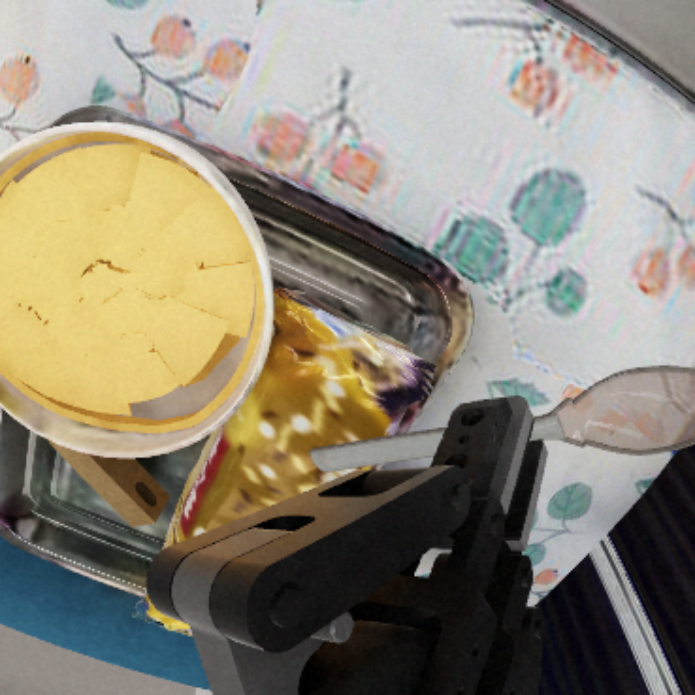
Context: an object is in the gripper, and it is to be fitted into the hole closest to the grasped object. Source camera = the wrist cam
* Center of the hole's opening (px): [146, 494]
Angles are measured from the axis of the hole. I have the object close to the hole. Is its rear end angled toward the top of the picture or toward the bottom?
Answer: Bottom
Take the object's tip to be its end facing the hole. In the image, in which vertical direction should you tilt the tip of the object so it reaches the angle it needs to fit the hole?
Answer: Down
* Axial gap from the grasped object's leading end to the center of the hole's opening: 97.4 mm
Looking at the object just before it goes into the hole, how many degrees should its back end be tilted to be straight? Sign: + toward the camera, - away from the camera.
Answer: -7°
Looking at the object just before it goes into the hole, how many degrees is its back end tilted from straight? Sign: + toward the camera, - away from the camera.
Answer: +7°
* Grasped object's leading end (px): [315, 461]
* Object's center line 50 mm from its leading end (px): [440, 444]
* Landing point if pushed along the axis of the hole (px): [148, 498]
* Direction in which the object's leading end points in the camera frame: [-0.80, 0.17, 0.57]
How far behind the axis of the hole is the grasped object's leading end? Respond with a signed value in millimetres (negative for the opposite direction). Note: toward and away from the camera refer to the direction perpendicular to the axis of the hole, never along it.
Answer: +0.5
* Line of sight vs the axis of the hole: 38 deg
